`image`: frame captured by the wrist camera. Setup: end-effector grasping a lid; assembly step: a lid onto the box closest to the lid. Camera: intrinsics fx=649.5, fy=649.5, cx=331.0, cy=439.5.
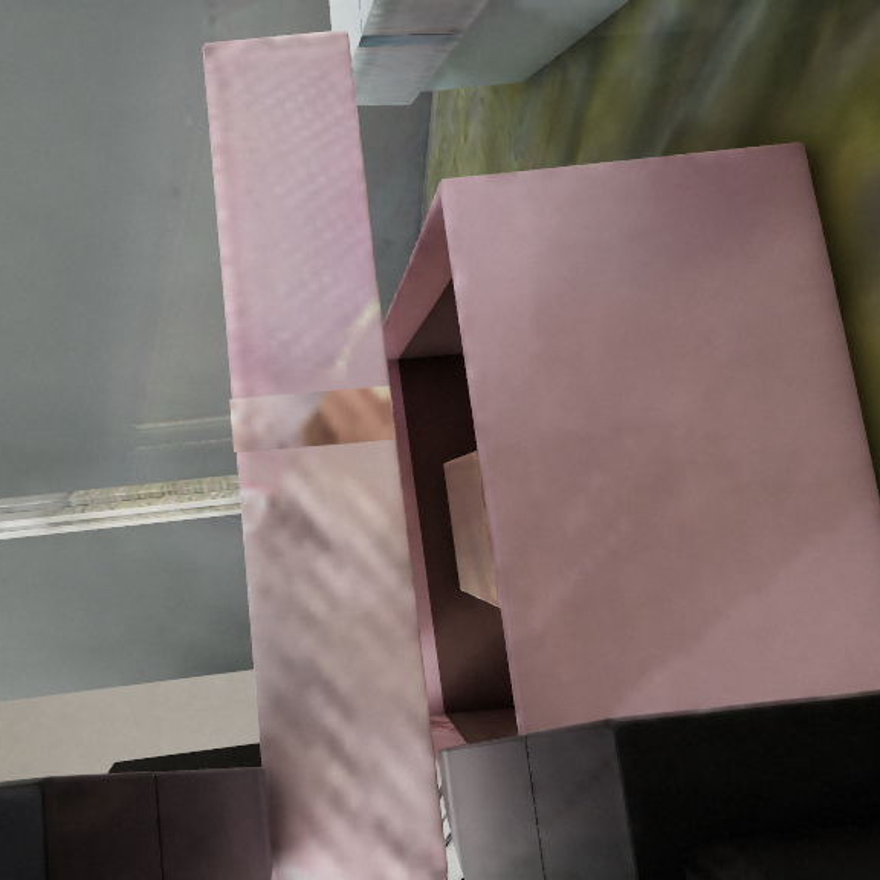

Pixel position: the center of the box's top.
(421, 537)
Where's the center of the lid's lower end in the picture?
(375, 457)
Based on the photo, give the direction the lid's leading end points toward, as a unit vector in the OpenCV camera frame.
[0.99, -0.11, -0.01]
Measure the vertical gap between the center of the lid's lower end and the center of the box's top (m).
0.0106
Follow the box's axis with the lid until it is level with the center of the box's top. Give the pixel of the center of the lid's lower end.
(411, 453)
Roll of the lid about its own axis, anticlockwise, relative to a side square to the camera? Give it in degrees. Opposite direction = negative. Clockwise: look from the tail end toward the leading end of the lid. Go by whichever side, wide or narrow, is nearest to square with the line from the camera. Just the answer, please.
+6
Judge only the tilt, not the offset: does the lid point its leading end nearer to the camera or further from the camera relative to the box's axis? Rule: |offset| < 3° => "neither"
Nearer
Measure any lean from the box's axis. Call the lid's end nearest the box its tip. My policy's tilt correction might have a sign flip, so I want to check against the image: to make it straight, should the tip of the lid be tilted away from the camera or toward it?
The tip should be tilted away from the camera.
